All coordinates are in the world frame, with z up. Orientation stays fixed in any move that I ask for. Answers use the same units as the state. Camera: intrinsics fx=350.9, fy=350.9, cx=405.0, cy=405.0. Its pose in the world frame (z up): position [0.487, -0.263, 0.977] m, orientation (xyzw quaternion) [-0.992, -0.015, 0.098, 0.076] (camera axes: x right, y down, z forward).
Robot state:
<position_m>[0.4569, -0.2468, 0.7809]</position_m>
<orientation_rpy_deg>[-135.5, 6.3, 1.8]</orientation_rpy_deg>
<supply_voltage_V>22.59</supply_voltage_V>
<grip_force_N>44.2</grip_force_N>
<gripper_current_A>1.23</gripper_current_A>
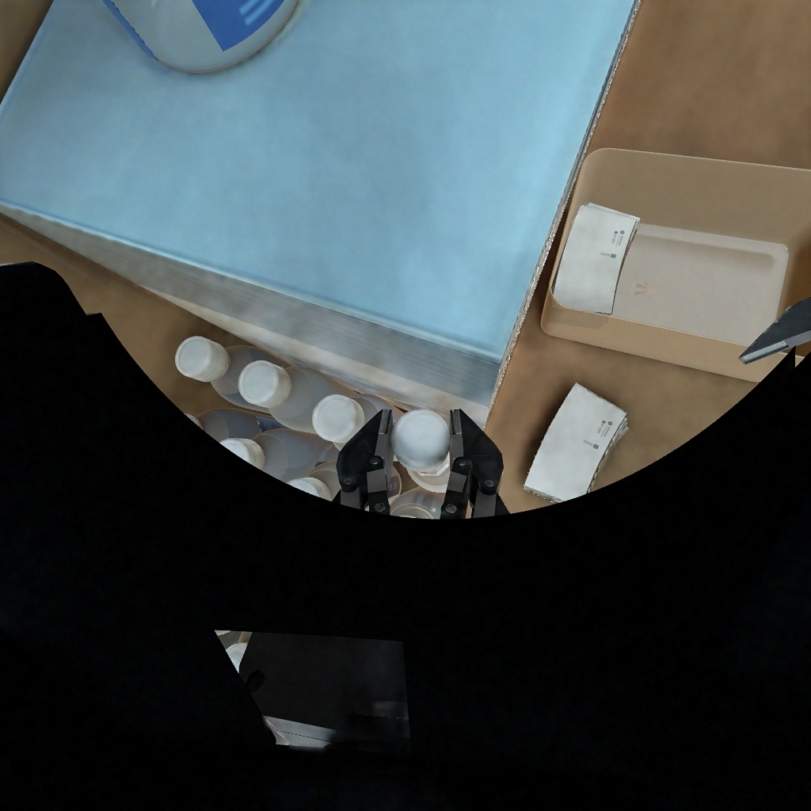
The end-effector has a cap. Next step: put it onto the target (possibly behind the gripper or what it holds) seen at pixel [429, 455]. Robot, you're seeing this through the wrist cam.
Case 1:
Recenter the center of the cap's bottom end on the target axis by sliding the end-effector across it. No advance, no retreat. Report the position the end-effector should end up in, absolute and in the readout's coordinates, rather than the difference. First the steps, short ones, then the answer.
Now at [0.4569, -0.2468, 0.7809]
Move by [0.0022, -0.0060, 0.0000]
x: 0.4569 + 0.0022 = 0.4591
y: -0.2468 - 0.0060 = -0.2528
z: 0.7809 + 0.0000 = 0.7809
So: [0.4591, -0.2528, 0.7809]
